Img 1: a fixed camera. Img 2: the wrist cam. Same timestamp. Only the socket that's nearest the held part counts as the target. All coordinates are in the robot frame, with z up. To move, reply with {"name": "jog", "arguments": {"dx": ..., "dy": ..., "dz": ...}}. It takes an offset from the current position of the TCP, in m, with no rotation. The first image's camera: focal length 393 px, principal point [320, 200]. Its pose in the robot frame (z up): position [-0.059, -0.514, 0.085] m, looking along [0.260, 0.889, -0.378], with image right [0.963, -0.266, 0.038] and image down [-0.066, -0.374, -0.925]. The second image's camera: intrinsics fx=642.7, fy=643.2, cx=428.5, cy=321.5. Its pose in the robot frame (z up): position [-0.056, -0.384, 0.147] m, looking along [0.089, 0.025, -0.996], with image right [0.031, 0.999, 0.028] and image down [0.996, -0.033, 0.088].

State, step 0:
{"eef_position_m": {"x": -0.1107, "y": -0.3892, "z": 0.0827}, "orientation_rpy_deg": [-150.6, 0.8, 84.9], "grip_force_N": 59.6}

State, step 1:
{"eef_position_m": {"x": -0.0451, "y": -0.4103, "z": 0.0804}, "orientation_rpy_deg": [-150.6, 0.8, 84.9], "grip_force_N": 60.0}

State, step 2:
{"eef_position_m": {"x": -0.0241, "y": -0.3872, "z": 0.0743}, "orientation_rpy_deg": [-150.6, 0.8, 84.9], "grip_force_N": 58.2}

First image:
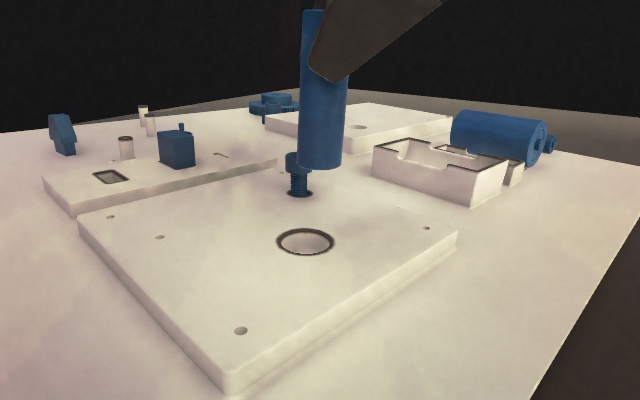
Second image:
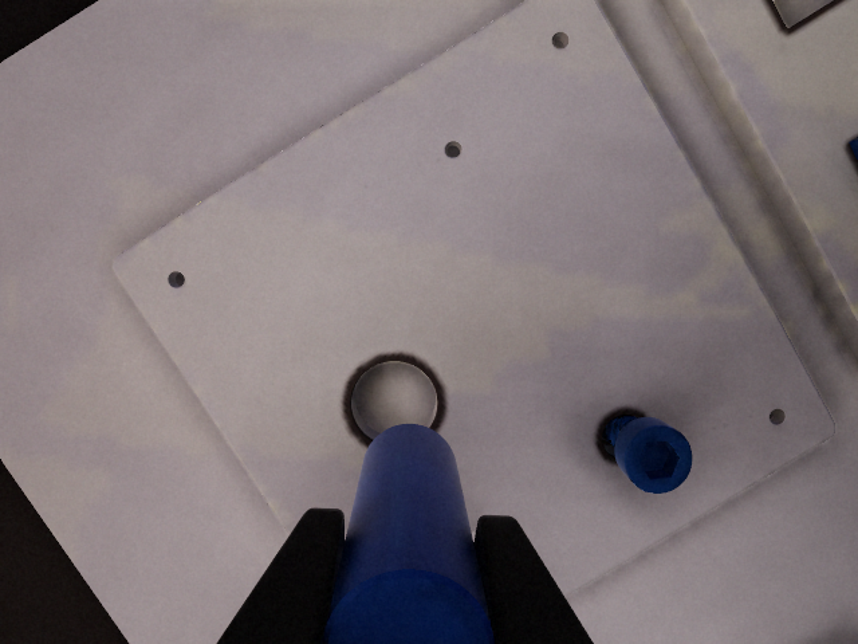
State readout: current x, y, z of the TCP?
{"x": -0.0241, "y": -0.3872, "z": 0.0743}
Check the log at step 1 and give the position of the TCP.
{"x": -0.0451, "y": -0.4103, "z": 0.0804}
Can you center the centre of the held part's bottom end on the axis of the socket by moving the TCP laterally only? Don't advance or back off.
{"name": "jog", "arguments": {"dx": -0.0049, "dy": -0.0031, "dz": 0.0000}}
